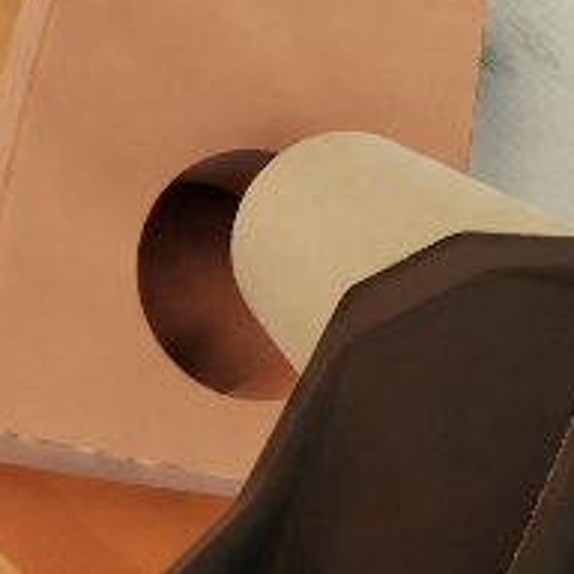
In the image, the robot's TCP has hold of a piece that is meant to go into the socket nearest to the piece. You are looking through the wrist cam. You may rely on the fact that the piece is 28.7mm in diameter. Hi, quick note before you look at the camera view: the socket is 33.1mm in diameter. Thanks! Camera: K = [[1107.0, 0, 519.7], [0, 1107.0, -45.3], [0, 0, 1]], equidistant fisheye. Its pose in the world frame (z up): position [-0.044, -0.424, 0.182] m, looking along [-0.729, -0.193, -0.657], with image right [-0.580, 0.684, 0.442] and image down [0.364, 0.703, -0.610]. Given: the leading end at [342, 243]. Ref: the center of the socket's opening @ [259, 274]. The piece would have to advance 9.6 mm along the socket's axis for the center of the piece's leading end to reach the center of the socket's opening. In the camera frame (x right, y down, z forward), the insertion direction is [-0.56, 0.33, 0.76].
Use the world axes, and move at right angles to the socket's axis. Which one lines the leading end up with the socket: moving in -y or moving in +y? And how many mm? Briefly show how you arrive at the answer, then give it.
Move down in the image ≈ 1.5 mm, along [0.35, 0.88, -0.32]
Move away from the camera ≈ -8.1 mm, along [-0.93, 0.37, -0.01]
y: 1.5 × 0.88 + -8.1 × 0.37 = -1.7 mm
Answer: -y, 1.7 mm

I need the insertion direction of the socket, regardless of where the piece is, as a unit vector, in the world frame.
[-0.11, -0.30, -0.95]

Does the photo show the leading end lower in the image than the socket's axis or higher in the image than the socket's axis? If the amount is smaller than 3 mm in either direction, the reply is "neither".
neither

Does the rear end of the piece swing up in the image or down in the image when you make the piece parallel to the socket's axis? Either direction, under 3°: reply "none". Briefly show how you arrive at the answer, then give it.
Leading end at [342, 243]
10 mm back along its center line: [368, 264]
If it were straight, that would be at [379, 233]
The difference has a component of 26.9 px down in the image
At about 8.49 px/mm, that's 26.9 / 8.49 = 3.2 mm
Its rear end leans asin(3.2 / 10) = 19° that way, so its leading end points up in the image
Answer: up

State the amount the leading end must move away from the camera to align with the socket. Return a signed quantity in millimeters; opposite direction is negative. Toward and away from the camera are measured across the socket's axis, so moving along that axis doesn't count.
-8.1

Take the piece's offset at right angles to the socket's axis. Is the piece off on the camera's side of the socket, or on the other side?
the other side

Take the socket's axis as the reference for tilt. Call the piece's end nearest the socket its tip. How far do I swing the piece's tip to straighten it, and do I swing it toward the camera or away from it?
12°, toward the camera

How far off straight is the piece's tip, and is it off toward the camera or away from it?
12°, away from the camera

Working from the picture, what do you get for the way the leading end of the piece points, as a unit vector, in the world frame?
[-0.40, -0.48, -0.78]

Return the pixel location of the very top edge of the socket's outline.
[229, 150]

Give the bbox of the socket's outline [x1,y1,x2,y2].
[136, 149, 373, 401]

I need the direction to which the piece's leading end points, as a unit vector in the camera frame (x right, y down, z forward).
[-0.44, -0.01, 0.90]

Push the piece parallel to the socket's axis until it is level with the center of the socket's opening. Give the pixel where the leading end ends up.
[312, 250]
